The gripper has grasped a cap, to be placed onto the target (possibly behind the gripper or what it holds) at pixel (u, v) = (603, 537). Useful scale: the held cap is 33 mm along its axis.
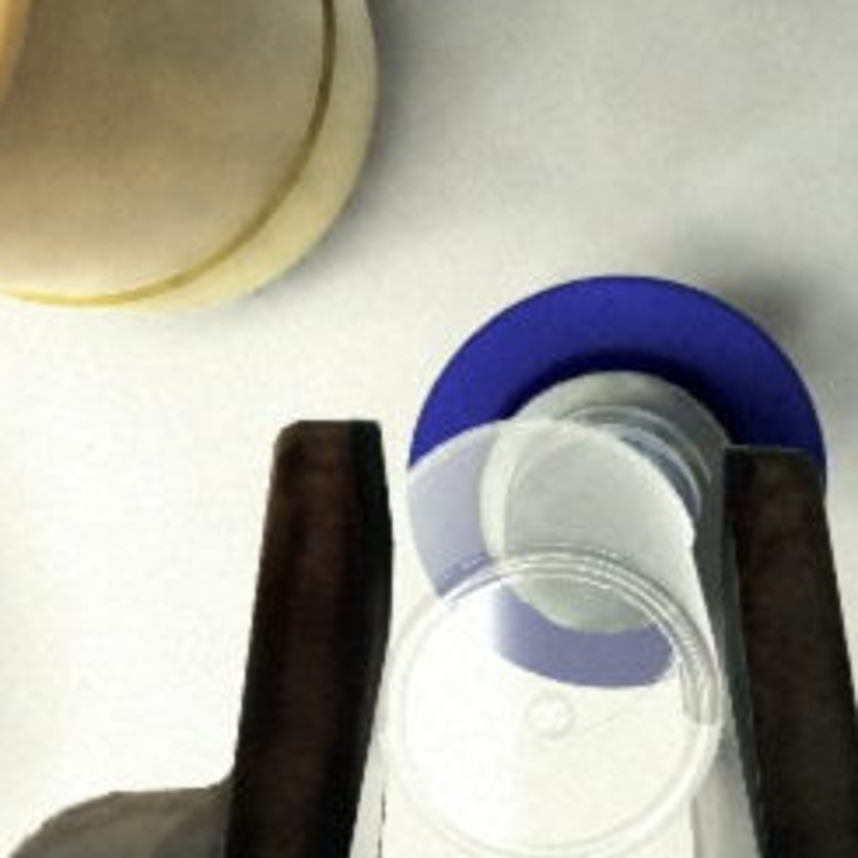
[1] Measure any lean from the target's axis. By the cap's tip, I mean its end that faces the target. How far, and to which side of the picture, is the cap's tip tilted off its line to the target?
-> 6° to the left

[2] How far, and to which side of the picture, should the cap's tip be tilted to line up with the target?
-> 6° to the right

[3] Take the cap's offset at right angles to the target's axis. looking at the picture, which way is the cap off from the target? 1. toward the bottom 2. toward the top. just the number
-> 1

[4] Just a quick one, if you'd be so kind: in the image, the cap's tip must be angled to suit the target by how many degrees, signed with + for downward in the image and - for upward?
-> +5°

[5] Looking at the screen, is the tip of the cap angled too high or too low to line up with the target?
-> Too high

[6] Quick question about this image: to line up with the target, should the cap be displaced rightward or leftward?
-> It should be displaced rightward.

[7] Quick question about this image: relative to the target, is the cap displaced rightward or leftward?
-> It's displaced leftward.
